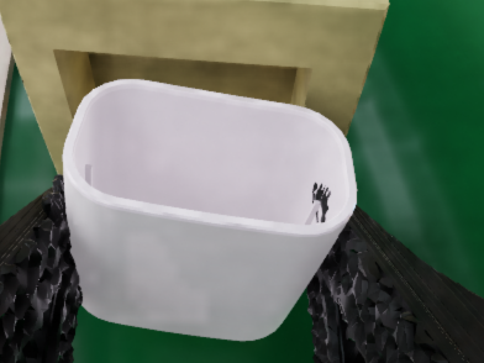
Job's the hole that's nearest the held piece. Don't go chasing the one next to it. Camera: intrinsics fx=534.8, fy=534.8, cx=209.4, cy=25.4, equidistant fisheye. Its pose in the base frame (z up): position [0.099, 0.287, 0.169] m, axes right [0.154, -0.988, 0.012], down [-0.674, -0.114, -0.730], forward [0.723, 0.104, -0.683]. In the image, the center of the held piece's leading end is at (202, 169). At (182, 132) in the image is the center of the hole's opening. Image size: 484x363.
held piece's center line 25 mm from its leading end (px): (189, 281)
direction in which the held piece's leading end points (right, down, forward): [0.07, -0.56, 0.83]
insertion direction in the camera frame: [0.09, -0.68, 0.73]

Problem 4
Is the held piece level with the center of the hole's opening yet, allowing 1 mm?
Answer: no
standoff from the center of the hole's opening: 7.9 mm
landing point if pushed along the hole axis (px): (205, 137)

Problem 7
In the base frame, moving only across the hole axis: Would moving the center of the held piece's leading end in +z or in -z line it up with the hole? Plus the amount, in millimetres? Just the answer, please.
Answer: +z, 1.2 mm

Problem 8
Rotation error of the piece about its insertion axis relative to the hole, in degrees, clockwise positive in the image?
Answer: +8

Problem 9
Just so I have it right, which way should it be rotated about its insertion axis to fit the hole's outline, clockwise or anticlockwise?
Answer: Anticlockwise

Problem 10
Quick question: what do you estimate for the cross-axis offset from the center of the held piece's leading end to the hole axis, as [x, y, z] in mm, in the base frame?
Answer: [-0.3, 4.8, 1.2]

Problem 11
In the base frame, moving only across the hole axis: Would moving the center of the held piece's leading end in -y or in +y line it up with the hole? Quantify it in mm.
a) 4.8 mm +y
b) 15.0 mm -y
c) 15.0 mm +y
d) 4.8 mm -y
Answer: a

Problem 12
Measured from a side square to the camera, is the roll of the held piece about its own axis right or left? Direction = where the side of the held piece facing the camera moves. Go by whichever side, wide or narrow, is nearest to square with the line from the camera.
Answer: right

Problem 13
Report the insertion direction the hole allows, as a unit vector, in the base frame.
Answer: [1.00, 0.07, 0.00]

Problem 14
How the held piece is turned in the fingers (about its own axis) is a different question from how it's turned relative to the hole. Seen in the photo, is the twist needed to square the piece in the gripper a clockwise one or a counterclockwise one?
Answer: It's a counterclockwise twist.

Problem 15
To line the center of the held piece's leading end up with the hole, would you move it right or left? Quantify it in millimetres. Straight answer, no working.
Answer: left, 4.9 mm

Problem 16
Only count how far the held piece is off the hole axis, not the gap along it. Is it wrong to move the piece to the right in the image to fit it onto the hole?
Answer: Yes

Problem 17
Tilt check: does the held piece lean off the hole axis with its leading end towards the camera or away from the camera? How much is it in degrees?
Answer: away, 9°

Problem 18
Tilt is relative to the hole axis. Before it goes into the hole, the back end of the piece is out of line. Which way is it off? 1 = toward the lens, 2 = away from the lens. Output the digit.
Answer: 1
